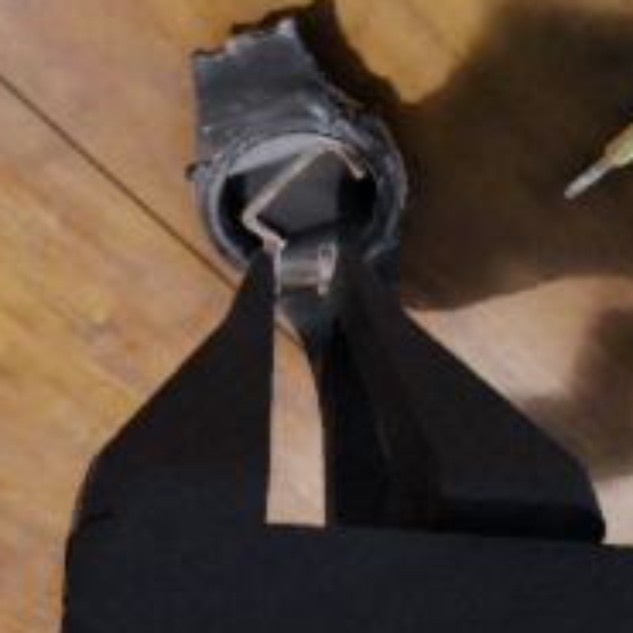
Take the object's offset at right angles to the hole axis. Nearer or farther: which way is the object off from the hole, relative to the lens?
Nearer

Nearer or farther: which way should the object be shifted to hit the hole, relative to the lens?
Farther

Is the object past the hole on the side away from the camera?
No

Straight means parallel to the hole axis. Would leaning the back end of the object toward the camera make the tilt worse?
No

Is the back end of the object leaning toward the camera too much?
No
